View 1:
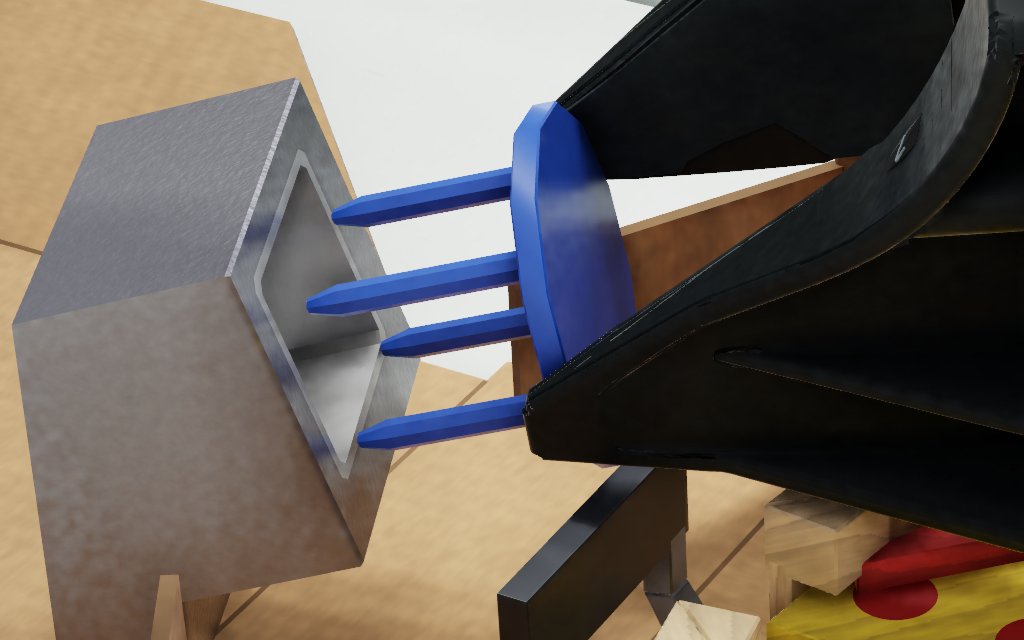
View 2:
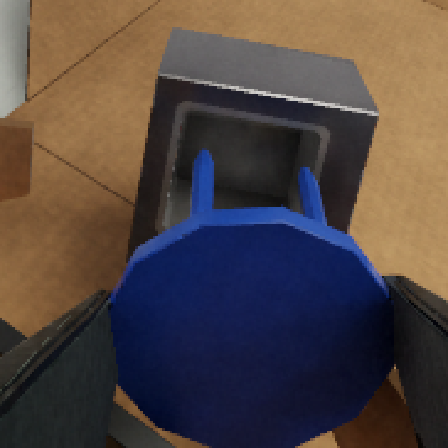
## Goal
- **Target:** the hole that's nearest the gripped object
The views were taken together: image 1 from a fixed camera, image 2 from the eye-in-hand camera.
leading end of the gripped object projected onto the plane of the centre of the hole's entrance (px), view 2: [244, 200]
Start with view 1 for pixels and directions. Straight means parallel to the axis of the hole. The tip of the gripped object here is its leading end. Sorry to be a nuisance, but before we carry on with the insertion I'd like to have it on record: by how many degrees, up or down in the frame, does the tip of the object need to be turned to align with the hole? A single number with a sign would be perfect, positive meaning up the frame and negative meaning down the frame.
-2°
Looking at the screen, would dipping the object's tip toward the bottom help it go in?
Yes
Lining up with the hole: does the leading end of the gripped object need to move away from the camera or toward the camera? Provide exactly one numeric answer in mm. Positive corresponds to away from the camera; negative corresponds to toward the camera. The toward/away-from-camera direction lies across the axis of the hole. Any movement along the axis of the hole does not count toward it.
-3.8
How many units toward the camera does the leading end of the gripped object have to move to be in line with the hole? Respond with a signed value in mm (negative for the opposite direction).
3.8
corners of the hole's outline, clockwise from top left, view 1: [302, 159], [382, 337], [343, 469], [258, 286]
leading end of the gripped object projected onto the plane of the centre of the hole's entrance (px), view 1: [336, 330]
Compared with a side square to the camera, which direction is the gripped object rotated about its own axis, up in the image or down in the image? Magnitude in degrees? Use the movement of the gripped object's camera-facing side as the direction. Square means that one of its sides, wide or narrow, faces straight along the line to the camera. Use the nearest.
down, 31 degrees
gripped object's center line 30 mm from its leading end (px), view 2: [248, 307]
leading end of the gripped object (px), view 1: [345, 328]
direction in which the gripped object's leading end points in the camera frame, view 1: [-0.95, 0.18, 0.25]
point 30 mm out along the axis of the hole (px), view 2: [240, 272]
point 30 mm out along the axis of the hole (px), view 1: [512, 270]
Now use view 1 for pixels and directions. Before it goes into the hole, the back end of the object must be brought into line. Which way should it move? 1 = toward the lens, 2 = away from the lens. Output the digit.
1
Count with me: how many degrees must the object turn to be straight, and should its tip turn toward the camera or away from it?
3 degrees, away from the camera.
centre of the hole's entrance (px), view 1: [322, 313]
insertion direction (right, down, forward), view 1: [-0.93, 0.20, 0.31]
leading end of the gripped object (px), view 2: [244, 203]
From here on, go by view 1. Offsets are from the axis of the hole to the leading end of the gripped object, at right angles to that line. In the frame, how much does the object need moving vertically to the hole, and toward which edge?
2.9 mm, toward the top edge
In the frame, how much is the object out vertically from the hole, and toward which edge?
2.9 mm, toward the bottom edge
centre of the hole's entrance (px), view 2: [240, 182]
